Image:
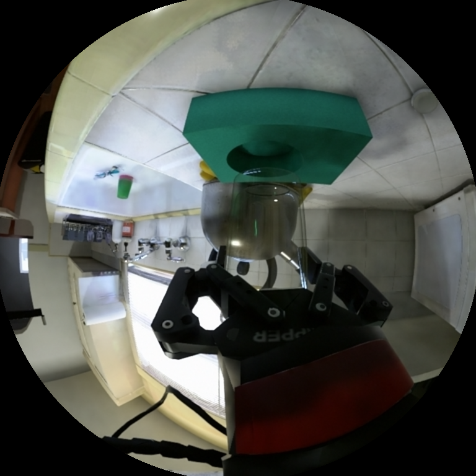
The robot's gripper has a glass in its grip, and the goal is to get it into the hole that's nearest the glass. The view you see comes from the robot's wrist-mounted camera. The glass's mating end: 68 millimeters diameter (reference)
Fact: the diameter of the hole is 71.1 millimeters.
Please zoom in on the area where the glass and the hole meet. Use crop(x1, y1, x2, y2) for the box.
crop(140, 30, 420, 310)
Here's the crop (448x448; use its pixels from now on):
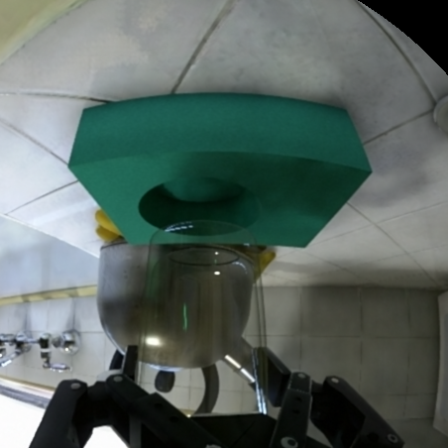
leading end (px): [202, 237]

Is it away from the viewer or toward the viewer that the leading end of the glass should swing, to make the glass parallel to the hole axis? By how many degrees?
away, 4 degrees
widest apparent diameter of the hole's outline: 123 px
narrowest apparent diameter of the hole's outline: 59 px

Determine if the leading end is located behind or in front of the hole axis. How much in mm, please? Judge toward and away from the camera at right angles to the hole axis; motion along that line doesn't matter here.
behind, 10.8 mm

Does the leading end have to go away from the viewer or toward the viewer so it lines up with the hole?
toward
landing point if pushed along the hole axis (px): [202, 220]
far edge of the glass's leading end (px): [202, 251]
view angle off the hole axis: 61 degrees
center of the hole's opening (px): [200, 212]
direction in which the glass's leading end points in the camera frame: [0.02, -1.00, -0.03]
